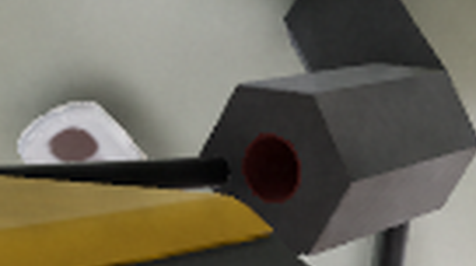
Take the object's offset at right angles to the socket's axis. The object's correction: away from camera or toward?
Toward the camera.
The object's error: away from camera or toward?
Away from the camera.
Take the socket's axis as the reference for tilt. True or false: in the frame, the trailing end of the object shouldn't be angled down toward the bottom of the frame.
False
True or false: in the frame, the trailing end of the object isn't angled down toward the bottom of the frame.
True
